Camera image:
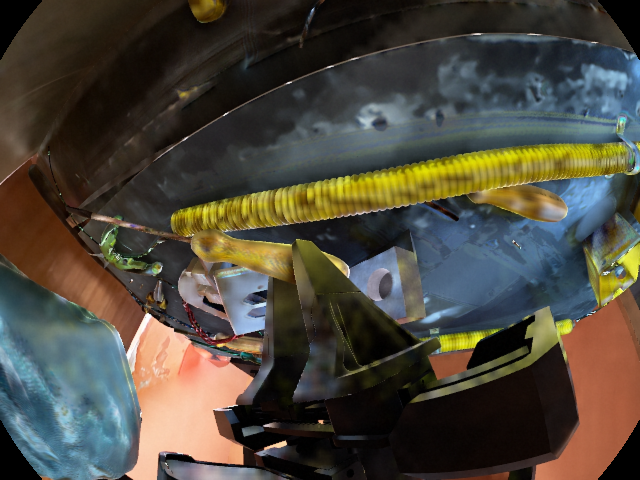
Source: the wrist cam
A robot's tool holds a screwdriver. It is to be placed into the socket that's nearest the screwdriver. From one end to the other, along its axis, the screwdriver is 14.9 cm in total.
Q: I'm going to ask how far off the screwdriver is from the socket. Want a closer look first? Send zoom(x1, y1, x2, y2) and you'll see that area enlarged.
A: zoom(190, 180, 410, 400)
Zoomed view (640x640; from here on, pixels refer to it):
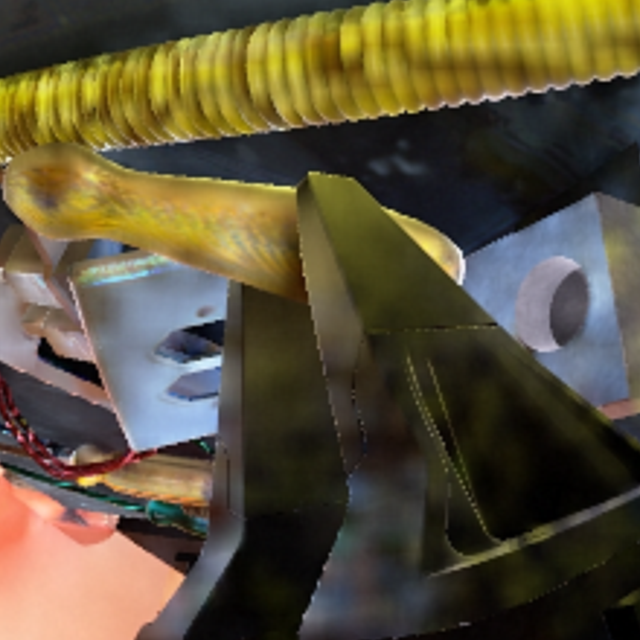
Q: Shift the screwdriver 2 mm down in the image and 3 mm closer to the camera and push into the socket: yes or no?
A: Yes. It's already straight, so go ahead.
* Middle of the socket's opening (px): [550, 304]
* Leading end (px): [448, 274]
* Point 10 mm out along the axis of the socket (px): [520, 298]
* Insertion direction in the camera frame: [0.81, 0.23, 0.54]
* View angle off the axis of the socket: 42°
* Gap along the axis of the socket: 29 mm
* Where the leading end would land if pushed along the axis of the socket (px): [543, 293]
